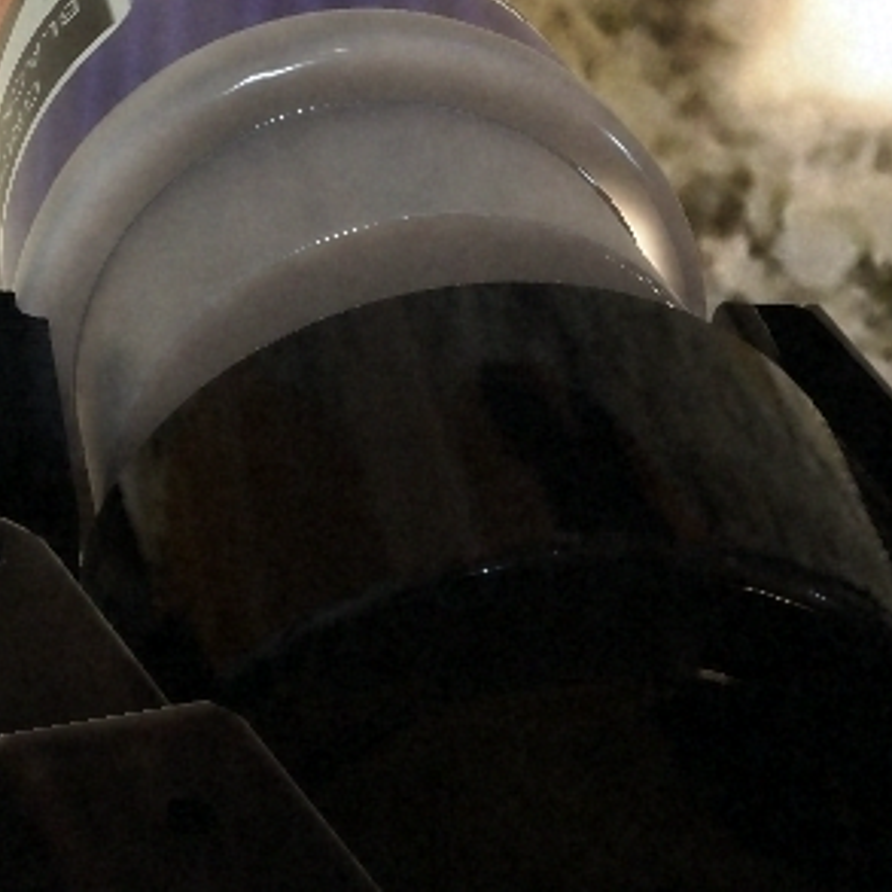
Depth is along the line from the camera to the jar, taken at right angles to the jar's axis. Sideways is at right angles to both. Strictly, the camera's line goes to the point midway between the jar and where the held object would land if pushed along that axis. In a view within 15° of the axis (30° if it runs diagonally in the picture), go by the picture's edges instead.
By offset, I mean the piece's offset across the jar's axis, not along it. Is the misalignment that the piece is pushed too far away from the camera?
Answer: Yes
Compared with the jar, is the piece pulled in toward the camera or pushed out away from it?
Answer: Pushed out
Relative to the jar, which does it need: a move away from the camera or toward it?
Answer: toward
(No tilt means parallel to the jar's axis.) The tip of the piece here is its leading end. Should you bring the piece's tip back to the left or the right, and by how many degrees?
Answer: The left, 5°
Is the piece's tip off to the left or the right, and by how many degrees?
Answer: The right, 5°
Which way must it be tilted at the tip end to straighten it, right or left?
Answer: left
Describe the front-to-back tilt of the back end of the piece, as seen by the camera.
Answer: Leaning away from the camera
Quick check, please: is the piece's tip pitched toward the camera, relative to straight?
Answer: Yes
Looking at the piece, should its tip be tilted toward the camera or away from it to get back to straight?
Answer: away
